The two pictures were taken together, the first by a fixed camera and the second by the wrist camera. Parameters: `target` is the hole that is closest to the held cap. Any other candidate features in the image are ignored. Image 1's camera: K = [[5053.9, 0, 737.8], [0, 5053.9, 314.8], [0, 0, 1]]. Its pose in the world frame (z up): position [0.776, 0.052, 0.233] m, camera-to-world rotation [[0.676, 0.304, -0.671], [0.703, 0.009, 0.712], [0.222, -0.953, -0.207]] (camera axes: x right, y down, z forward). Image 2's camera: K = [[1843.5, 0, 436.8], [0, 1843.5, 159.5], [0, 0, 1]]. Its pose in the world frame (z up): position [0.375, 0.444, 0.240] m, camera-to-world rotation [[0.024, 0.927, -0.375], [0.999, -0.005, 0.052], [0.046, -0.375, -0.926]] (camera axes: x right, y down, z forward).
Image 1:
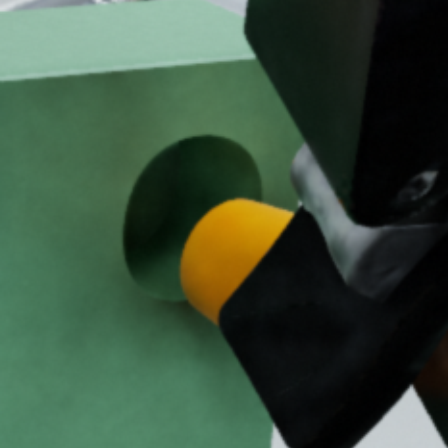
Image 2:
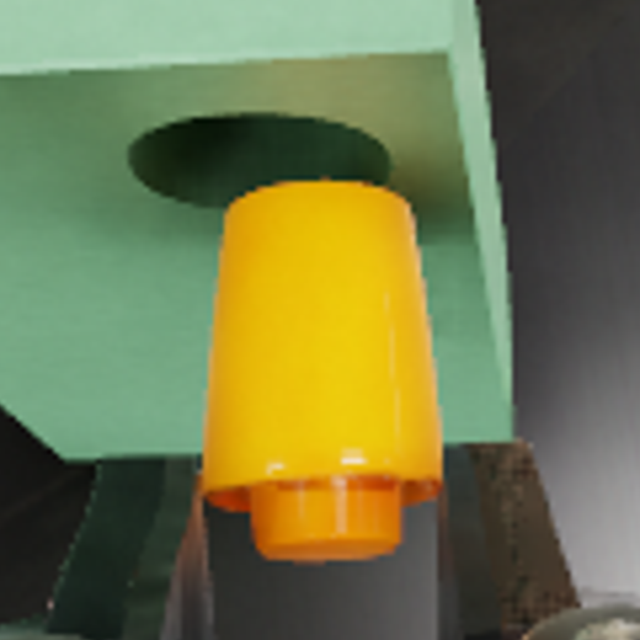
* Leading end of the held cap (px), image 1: (226, 256)
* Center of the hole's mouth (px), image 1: (193, 218)
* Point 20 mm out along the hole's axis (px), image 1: (296, 267)
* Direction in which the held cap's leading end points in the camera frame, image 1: [-0.69, -0.32, 0.65]
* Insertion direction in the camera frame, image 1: [-0.68, -0.30, 0.67]
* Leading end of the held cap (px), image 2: (318, 209)
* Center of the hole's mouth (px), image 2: (261, 165)
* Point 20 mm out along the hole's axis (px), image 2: (257, 412)
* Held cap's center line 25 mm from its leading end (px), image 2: (325, 519)
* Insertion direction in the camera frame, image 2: [-0.02, -0.93, 0.37]
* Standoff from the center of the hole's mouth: 2 mm
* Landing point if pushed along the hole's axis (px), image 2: (318, 183)
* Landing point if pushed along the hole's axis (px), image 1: (215, 251)
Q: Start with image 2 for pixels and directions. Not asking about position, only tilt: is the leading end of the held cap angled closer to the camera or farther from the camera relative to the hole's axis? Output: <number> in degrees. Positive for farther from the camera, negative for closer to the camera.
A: -1
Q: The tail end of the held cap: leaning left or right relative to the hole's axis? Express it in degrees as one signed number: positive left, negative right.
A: -1
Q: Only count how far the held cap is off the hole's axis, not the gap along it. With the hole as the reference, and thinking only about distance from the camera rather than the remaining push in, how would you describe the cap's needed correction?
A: Closer to the camera
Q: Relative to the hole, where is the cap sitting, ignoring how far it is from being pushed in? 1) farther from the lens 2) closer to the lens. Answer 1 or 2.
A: 1
